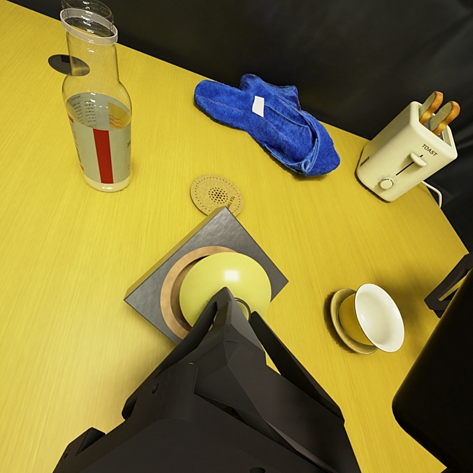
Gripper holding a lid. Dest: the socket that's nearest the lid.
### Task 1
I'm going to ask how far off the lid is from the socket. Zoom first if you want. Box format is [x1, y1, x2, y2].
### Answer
[120, 180, 300, 360]
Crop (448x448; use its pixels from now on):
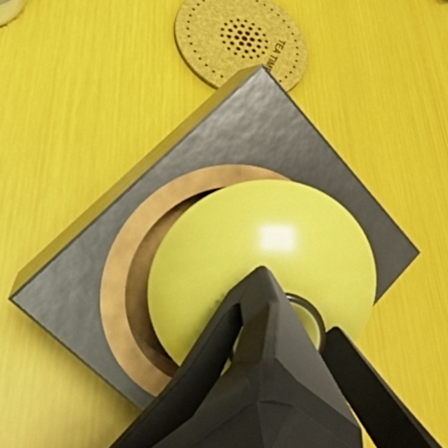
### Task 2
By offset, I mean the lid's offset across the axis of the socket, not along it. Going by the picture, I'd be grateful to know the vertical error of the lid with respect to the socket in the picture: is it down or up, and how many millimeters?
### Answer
Up, 7.9 mm
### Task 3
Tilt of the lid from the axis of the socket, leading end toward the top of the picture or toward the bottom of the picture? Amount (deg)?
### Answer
7.9 degrees up
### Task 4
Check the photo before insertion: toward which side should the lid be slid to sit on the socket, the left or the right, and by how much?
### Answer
The left, 4.2 mm
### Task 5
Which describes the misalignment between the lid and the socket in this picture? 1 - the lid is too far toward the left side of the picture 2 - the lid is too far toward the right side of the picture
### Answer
2
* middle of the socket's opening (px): [230, 287]
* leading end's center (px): [264, 288]
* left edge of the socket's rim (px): [124, 299]
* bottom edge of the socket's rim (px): [230, 386]
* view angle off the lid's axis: 26.3 degrees
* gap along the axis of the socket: 29.7 mm
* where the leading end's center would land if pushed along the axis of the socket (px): [241, 266]
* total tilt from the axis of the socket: 14.3 degrees
